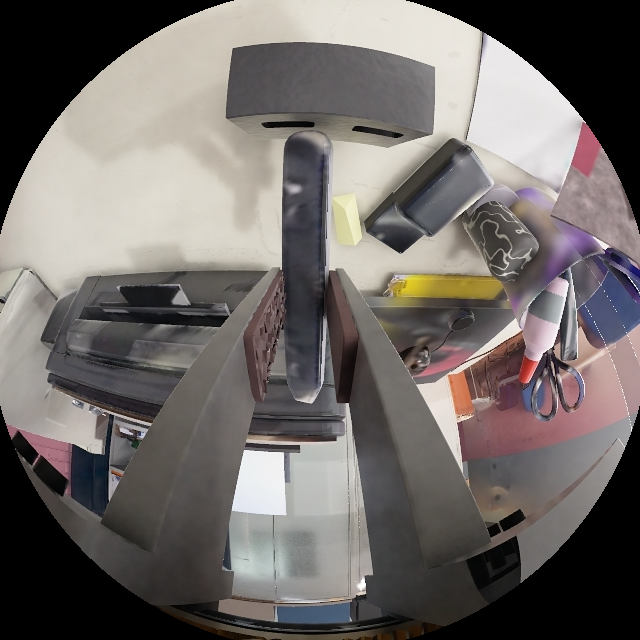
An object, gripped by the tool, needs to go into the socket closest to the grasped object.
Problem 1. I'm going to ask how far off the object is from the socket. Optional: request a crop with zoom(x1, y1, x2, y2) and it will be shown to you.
zoom(180, 30, 420, 270)
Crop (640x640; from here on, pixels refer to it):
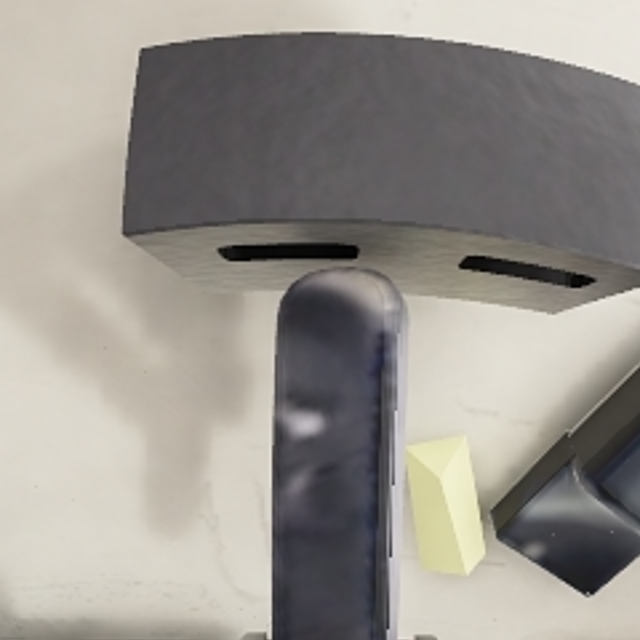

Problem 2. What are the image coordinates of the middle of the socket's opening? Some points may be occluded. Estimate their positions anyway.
(288, 252)

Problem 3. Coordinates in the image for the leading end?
(345, 274)

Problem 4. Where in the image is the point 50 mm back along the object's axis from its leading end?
(335, 600)

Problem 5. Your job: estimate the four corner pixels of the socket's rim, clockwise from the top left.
(213, 246), (359, 244), (357, 260), (226, 262)

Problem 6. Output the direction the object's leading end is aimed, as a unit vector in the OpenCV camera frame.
[0.03, -0.91, -0.42]

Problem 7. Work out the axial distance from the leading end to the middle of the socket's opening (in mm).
3 mm

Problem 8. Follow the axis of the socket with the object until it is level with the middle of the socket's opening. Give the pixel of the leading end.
(346, 255)

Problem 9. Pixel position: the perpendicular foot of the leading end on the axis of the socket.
(287, 270)

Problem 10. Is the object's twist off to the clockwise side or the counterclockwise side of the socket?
counterclockwise

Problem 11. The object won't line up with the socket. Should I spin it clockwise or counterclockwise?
Spin it 17.0° clockwise.

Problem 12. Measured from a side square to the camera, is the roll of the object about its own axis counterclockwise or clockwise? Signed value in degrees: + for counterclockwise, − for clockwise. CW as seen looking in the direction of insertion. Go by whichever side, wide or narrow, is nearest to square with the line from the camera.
17.0

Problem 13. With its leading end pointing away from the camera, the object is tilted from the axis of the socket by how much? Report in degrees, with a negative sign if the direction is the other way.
9.9

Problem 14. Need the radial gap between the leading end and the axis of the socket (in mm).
8 mm
